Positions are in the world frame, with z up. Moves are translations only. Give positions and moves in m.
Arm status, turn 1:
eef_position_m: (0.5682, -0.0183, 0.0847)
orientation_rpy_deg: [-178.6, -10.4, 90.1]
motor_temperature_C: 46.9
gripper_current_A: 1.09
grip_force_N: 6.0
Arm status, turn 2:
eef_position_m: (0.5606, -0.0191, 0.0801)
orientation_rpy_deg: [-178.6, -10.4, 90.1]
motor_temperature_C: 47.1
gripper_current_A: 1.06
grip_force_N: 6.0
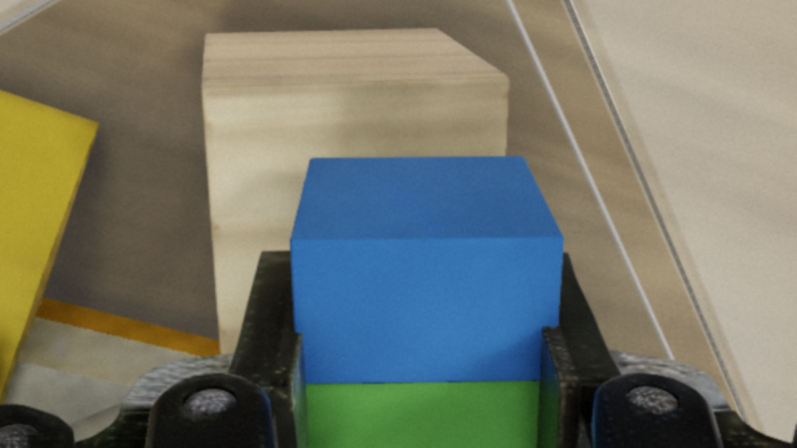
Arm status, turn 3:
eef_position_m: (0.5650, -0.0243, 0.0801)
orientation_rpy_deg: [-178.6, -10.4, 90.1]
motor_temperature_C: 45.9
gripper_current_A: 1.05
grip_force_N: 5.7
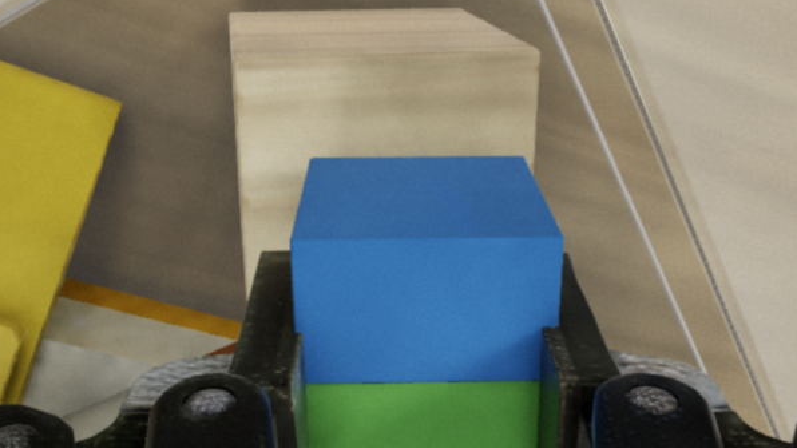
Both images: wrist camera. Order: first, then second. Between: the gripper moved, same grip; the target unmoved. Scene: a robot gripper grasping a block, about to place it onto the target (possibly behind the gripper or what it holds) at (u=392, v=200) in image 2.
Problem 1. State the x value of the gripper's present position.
0.5650
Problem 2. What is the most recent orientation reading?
[-178.6, -10.4, 90.1]
